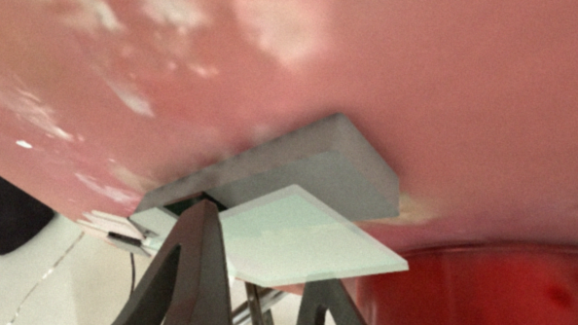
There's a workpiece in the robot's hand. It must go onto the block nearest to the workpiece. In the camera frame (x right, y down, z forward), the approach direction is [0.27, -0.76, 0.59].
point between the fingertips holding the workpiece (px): (269, 245)
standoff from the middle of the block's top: 32 mm

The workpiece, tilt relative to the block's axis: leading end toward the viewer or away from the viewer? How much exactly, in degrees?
away, 1 degree

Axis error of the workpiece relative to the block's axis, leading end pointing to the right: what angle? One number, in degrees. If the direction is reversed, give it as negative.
-10

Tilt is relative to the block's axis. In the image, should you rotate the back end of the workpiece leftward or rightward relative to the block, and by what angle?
Leftward, 10°
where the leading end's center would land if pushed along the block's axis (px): (292, 182)

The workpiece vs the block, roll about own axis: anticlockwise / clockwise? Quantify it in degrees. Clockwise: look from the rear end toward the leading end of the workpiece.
0 degrees
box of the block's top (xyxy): [201, 146, 401, 231]
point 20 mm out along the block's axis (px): (279, 238)

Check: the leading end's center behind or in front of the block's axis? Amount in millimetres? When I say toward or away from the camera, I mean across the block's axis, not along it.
in front, 19 mm
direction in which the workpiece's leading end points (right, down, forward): [0.09, -0.78, 0.62]
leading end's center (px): (275, 250)
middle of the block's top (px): (288, 202)
